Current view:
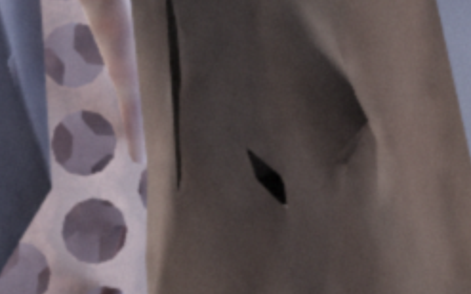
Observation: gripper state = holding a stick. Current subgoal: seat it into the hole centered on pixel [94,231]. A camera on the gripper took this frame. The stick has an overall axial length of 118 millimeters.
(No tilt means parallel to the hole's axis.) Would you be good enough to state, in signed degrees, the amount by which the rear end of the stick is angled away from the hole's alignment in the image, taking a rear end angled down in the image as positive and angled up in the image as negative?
-16°

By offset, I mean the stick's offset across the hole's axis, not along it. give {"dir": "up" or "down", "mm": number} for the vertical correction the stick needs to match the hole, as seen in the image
{"dir": "down", "mm": 10}

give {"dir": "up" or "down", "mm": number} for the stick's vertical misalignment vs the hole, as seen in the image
{"dir": "up", "mm": 10}

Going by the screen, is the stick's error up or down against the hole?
The error is up on the screen.

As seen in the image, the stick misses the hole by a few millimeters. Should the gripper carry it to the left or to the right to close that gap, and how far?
To the left, 6 mm

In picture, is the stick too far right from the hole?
Yes

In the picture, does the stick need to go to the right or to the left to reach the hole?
It needs to go to the left.
